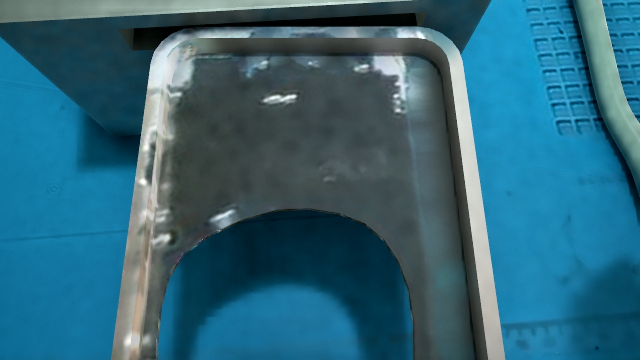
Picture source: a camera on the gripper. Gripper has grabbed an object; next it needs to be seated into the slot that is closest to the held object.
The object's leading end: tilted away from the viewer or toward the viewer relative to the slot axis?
Away
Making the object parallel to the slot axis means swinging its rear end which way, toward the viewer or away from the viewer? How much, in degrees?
1.7° away
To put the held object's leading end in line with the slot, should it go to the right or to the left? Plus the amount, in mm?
9 mm left
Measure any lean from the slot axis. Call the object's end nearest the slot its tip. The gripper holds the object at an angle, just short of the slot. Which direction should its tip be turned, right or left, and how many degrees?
Left, 3.4 degrees
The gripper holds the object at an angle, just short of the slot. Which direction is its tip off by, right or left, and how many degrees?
Right, 3.4 degrees
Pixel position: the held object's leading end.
(307, 36)
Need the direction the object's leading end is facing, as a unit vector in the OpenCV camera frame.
[-0.01, -0.94, 0.33]
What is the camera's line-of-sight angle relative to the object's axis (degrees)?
52.5
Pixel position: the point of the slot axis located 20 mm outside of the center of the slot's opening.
(278, 97)
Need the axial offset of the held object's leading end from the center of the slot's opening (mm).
2
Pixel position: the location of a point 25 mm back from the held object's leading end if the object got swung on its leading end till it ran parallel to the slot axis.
(314, 120)
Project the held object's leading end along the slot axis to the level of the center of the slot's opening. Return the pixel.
(307, 30)
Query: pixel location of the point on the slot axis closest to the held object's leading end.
(275, 38)
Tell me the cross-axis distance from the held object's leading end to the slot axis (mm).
9
